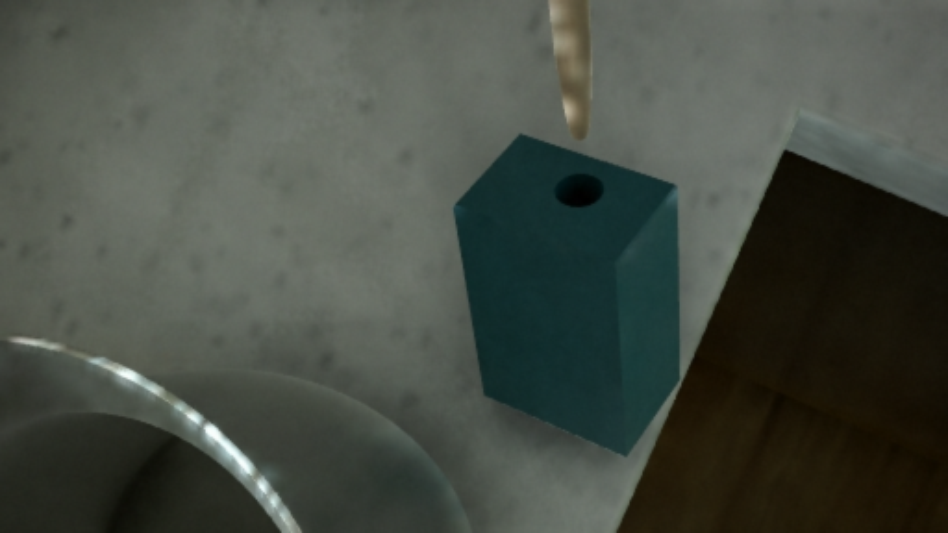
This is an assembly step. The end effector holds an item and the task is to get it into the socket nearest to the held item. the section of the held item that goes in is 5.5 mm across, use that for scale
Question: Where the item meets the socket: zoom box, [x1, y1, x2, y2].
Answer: [360, 0, 780, 420]
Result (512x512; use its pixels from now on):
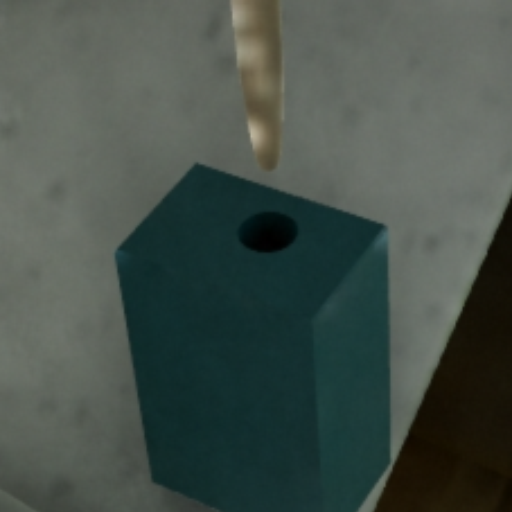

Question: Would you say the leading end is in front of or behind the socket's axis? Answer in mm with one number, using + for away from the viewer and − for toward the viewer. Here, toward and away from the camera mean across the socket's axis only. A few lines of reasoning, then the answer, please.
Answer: Leading end at (269, 167), socket at (268, 231)
Gap along the axis ≈ 17.8 mm
Pushed straight in, it lands at (277, 275)
Its miss has a component of 44.5 px toward the viewer
Scale that way ≈ 5.2 px/mm
Offset = 44.5 / 5.2 = 8.6 mm
Answer: -8.6
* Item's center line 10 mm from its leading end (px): (263, 100)
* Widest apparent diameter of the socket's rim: 61 px
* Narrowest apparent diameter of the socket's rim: 40 px
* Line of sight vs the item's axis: 51°
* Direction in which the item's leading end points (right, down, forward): [0.12, 0.72, 0.69]
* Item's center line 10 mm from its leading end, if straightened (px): (264, 101)
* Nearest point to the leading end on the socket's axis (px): (259, 124)
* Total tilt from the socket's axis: 1°
